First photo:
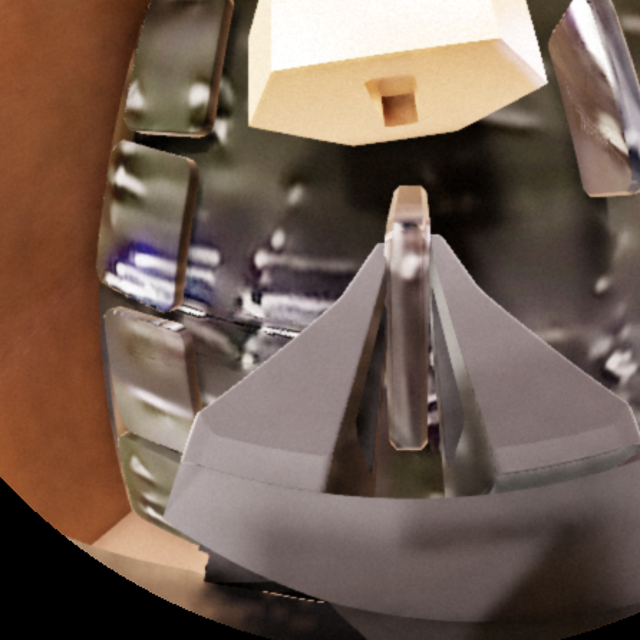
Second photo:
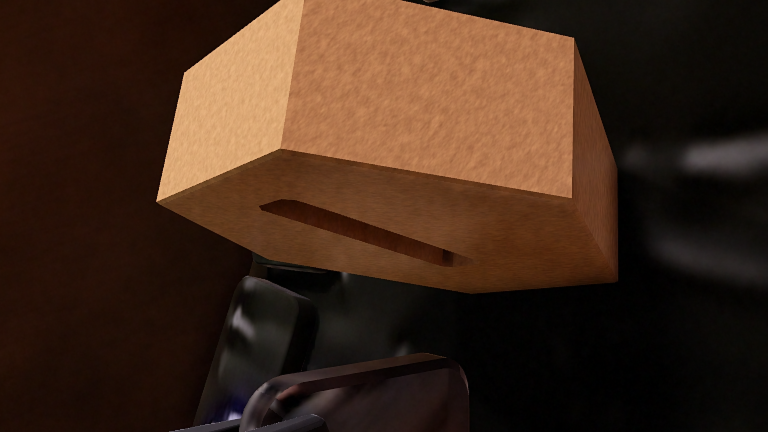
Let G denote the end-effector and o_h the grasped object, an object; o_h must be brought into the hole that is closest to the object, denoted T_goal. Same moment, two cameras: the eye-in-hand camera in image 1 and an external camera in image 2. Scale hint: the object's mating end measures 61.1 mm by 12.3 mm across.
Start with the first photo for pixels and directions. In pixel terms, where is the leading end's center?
[409, 198]
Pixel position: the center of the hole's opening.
[397, 106]
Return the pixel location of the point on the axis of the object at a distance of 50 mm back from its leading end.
[410, 330]
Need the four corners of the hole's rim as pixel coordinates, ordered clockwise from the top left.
[362, 80], [417, 72], [418, 122], [384, 127]
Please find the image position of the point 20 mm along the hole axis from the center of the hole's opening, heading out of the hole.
[405, 165]
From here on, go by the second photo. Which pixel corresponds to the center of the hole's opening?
[380, 238]
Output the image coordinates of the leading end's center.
[367, 365]
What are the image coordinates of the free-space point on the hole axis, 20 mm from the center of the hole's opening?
[371, 319]
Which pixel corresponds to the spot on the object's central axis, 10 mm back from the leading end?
[366, 408]
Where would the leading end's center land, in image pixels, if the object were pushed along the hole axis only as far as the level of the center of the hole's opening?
[380, 238]
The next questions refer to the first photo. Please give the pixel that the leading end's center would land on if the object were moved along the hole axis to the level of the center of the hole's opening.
[396, 107]
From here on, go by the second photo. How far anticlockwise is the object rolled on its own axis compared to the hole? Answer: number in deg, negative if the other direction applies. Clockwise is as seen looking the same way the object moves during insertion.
+0.1
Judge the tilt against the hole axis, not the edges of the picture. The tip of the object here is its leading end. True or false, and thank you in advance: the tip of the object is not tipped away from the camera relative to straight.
True
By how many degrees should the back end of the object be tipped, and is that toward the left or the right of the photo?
5.4°, toward the left.
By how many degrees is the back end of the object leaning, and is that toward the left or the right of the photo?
5.4°, toward the right.
